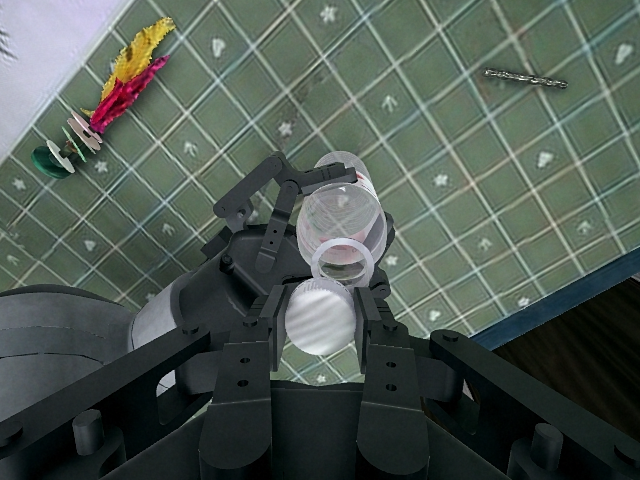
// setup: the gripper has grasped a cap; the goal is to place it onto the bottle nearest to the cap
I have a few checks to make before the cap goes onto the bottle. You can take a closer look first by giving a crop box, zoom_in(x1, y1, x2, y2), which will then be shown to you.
zoom_in(260, 190, 420, 350)
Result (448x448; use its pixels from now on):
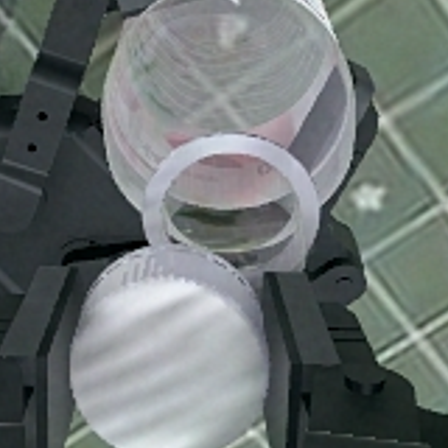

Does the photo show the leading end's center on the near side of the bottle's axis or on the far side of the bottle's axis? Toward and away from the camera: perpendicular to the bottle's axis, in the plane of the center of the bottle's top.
Far side

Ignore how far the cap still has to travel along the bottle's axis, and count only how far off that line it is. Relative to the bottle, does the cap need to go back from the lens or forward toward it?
Forward toward the lens, 10.4 mm.

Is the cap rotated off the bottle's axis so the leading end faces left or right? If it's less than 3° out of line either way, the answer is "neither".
neither

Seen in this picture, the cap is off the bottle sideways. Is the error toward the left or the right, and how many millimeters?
Toward the left, 10.1 mm

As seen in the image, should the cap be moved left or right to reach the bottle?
Right

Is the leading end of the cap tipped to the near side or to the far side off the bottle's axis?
Far side

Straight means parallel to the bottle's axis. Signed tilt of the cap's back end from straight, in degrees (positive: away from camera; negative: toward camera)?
-12°
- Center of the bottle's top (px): (230, 216)
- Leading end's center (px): (171, 332)
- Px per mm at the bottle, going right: 5.4
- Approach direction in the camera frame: [0.05, -0.40, 0.92]
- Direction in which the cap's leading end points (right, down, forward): [0.03, -0.20, 0.98]
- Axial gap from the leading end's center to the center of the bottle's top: 2.26 cm
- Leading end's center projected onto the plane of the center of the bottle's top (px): (176, 263)
